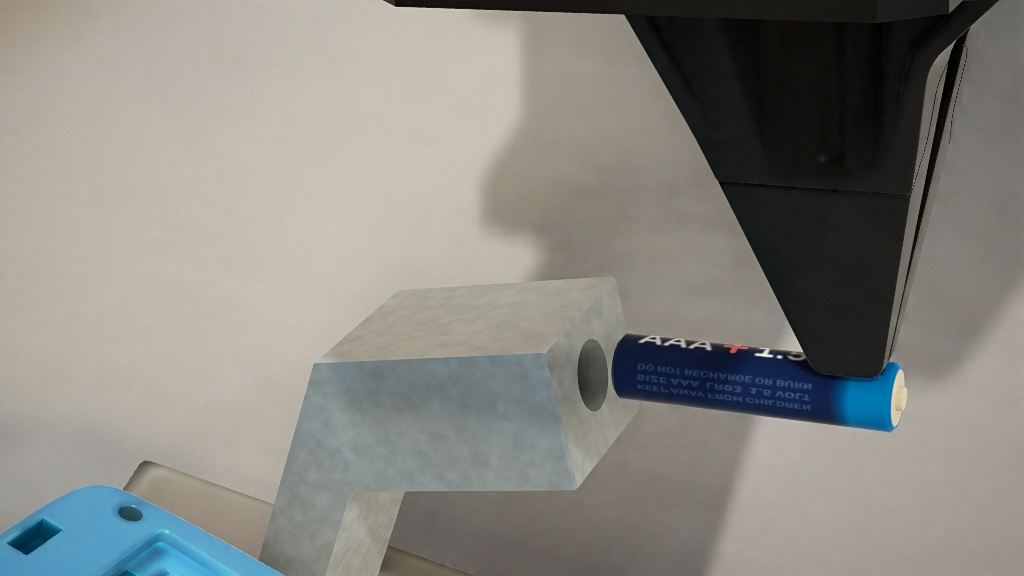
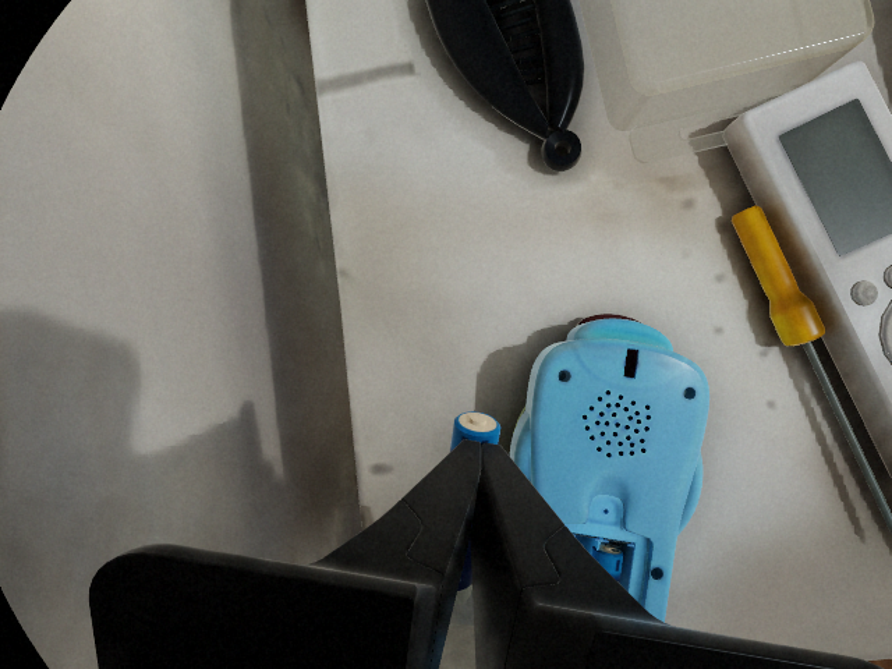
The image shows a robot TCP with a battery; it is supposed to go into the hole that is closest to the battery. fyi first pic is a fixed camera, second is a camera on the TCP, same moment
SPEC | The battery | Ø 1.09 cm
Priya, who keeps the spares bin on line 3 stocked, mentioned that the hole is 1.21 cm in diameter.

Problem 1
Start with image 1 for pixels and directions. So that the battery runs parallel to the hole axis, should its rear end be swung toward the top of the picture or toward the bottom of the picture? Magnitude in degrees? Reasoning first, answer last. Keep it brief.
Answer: Leading end at (622, 365)
30 mm back along its center line: (799, 386)
If it were straight, that would be at (796, 358)
The difference has a component of 28.1 px toward the bottom of the picture
At about 6.36 px/mm, that's 28.1 / 6.36 = 4.4 mm
Its rear end leans asin(4.4 / 30) = 8° that way, so its leading end points toward the top of the picture
=> Up, 8 degrees

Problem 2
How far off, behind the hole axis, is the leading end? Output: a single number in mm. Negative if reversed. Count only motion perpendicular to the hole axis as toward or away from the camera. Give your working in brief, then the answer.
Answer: Image 1: leading end at (622, 365), hole at (593, 375)
Image 2: leading end at (452, 576), hole at (449, 584)
Let g be the gap along the axis, d the offset away from image 1's camera, and s the offset downward in image 1
s ≈ -1.4 mm
In image 1 it looks 4.8 mm out along the axis: 0.91 g + 0.42 d = 4.8
In image 2 it looks 0.2 mm across the axis (right is positive): -0.96 d + 0.28 s = 0.2
Solving: g = 5.6 mm, d = -0.6 mm
=> -0.6

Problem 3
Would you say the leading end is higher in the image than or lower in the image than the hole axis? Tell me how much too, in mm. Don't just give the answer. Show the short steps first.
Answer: Leading end at (622, 365), hole at (593, 375)
Gap along the axis ≈ 5.6 mm
Pushed straight in, it lands at (590, 366)
Its miss has a component of 8.7 px toward the top of the picture
Scale that way ≈ 6.03 px/mm
Offset = 8.7 / 6.03 = 1.4 mm
=> Higher, 1.4 mm

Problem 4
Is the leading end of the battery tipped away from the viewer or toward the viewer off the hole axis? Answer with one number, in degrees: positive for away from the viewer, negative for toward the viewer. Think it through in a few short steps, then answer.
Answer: If it were straight, the battery would be seen about 66° from end-on
It's seen about 70° from end-on
Its rear end leans 70 - 66 = 4° away from the viewer, so its leading end points toward the viewer
=> -4
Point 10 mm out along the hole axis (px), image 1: (648, 373)
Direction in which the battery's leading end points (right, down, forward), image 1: [-0.91, -0.09, 0.41]
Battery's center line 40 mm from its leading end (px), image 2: (474, 443)
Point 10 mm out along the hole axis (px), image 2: (454, 559)
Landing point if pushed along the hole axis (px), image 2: (449, 589)
